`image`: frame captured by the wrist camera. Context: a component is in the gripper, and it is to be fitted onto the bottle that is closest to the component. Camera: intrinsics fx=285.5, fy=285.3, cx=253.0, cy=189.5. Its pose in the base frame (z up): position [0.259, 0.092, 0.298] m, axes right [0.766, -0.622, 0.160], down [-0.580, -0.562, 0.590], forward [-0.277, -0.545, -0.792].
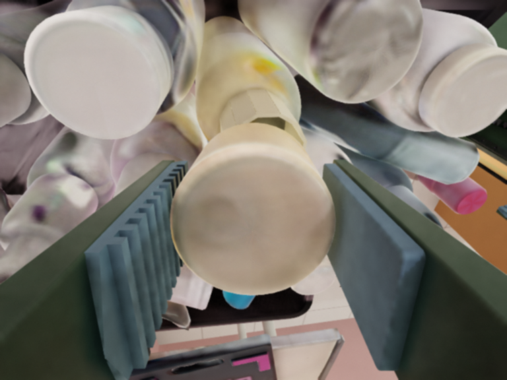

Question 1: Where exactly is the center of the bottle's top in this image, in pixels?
(266, 153)
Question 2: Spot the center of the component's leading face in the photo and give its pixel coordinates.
(253, 183)
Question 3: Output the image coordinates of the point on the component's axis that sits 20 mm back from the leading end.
(254, 208)
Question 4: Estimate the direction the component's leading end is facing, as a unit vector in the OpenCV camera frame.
[-0.01, -0.36, 0.93]
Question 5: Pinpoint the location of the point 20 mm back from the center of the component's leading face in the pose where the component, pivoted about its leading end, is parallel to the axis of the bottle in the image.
(265, 224)
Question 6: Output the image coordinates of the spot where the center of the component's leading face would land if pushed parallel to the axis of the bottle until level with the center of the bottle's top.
(244, 150)
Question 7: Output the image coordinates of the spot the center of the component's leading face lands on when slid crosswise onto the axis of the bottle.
(279, 185)
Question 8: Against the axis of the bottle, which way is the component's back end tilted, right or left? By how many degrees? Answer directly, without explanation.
4° left
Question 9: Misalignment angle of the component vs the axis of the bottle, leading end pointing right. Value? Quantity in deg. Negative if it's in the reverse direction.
4
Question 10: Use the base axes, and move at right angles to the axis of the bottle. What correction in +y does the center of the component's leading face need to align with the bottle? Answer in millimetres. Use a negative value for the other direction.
-7.0
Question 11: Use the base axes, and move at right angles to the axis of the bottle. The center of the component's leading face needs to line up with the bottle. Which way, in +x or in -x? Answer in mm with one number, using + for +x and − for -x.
5.5
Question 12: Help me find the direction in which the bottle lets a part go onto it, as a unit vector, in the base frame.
[0.00, 0.00, -1.00]
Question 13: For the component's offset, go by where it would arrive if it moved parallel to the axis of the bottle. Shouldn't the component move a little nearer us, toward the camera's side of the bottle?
No
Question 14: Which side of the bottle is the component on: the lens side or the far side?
the lens side
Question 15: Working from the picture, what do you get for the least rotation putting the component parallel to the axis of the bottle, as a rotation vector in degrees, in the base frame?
[17, -3, 0]
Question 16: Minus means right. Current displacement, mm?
7.7 mm
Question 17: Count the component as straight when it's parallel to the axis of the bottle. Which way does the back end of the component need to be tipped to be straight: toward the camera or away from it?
The back end needs to be tipped away from the camera.
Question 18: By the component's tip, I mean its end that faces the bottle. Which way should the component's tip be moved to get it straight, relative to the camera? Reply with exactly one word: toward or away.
toward
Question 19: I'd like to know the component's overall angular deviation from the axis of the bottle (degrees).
18
